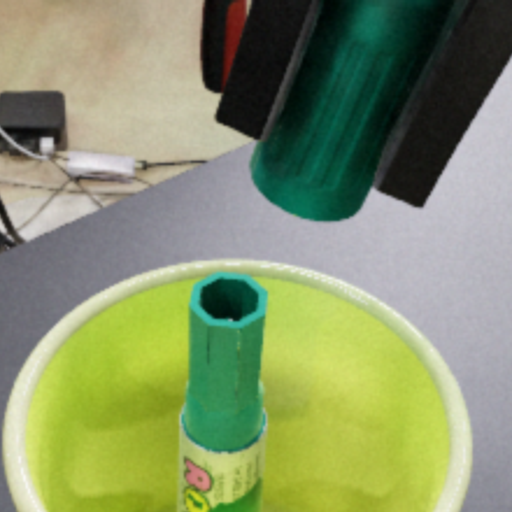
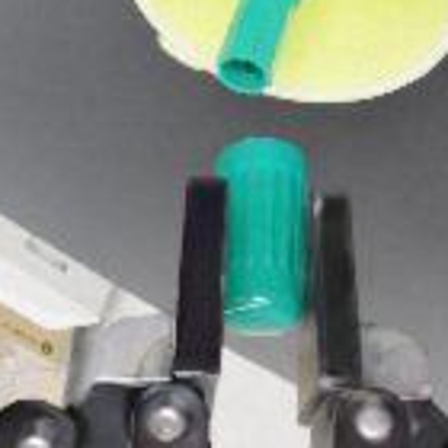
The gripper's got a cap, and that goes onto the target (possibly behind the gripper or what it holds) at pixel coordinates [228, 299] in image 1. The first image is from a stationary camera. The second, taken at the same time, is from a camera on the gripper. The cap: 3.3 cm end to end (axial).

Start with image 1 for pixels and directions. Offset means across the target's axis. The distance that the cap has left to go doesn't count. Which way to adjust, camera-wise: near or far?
Near.
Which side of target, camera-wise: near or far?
Far.
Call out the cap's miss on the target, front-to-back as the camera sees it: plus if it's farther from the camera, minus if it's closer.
+1.3 mm
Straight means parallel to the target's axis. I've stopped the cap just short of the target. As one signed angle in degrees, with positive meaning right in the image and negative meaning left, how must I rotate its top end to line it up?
-14°
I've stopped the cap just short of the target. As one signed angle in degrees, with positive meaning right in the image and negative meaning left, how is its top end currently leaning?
14°
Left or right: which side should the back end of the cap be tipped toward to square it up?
Left
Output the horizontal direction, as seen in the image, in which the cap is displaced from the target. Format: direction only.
right
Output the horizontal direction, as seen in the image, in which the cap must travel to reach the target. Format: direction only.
left
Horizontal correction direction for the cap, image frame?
left
